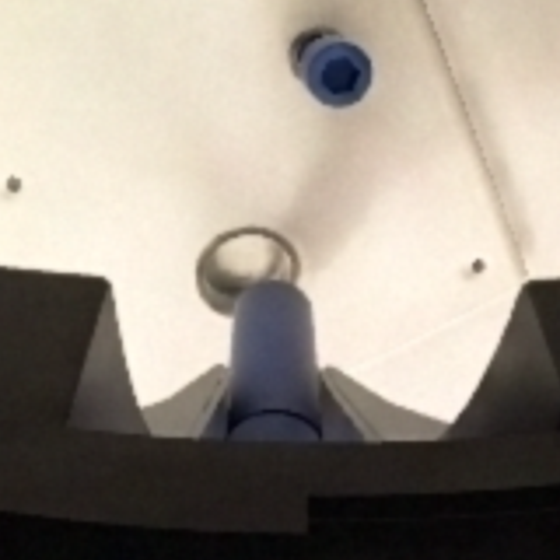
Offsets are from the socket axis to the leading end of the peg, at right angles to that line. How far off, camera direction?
3 mm too far from the camera.

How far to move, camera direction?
3 mm toward the camera.

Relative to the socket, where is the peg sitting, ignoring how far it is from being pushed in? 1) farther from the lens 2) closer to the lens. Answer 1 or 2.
1

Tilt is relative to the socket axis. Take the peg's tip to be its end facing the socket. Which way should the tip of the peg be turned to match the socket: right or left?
Left

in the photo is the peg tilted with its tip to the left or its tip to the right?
right

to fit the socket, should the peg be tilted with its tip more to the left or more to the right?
left

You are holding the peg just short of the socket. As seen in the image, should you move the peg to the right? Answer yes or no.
No

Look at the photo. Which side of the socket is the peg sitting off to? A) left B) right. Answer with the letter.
B
